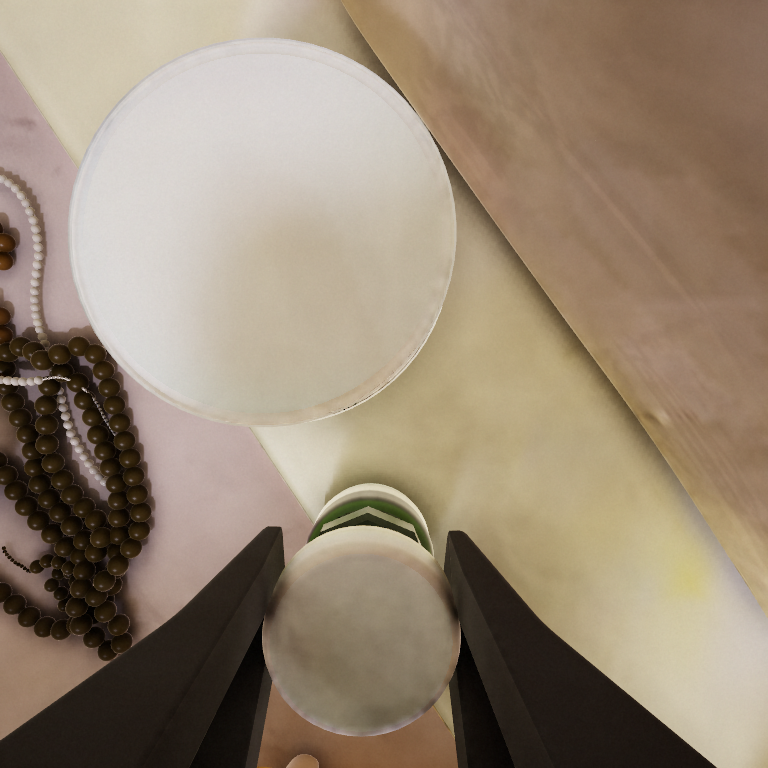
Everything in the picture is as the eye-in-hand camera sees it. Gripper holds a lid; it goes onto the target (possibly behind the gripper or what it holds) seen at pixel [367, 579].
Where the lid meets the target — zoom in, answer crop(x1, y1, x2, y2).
crop(190, 400, 530, 740)
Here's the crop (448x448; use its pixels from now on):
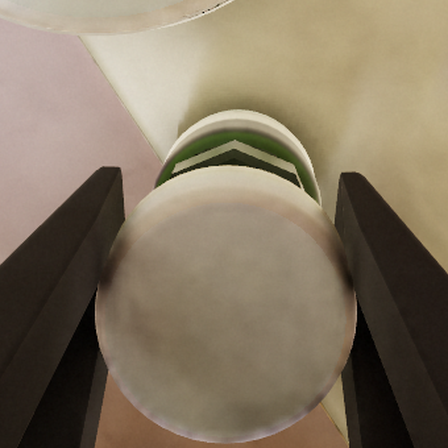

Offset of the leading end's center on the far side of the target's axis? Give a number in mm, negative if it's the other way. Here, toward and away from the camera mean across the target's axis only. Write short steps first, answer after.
Leading end at (228, 284), target at (233, 236)
Gap along the axis ≈ 17.5 mm
Pushed straight on, it lands at (232, 238)
Its miss has a component of 2.3 px further from the camera
Scale that way ≈ 6.35 px/mm
Offset = 2.3 / 6.35 = 0.4 mm
Answer: 0.4

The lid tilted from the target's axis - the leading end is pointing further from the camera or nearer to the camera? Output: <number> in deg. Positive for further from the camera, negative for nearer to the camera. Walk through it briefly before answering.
Leading end at (228, 284)
10 mm back along its center line: (225, 325)
If it were straight, that would be at (224, 319)
The difference has a component of 5.3 px further from the camera
At about 8.33 px/mm, that's 5.3 / 8.33 = 0.6 mm
Its back end leans asin(0.6 / 10) = 3° that way, so its leading end points nearer to the camera
Answer: -3

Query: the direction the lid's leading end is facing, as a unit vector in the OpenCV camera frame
[-0.01, -0.07, 1.00]

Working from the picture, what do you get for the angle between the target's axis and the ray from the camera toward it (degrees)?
19 degrees

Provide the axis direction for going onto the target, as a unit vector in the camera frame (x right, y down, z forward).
[0.00, 0.00, 1.00]
